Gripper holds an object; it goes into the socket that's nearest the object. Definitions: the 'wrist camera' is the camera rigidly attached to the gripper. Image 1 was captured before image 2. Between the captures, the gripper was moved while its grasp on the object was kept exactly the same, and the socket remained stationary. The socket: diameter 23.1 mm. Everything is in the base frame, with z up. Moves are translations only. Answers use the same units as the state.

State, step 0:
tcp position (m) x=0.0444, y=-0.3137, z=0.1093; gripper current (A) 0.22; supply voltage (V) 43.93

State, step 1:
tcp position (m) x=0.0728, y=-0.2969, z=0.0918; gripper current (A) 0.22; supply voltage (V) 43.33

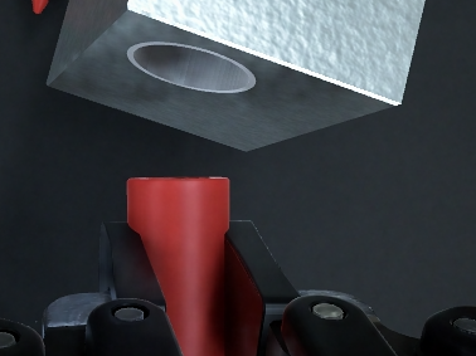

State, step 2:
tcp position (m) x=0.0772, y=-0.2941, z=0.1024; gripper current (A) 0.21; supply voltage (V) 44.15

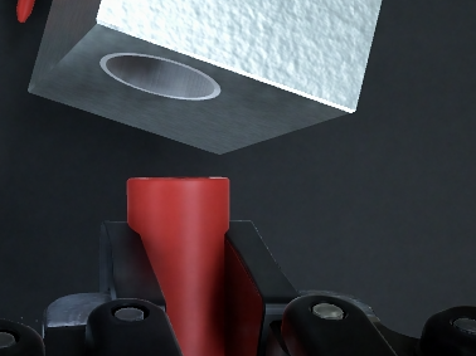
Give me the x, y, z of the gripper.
x=0.0772, y=-0.2941, z=0.1024
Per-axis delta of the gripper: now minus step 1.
x=0.0044, y=0.0028, z=0.0106
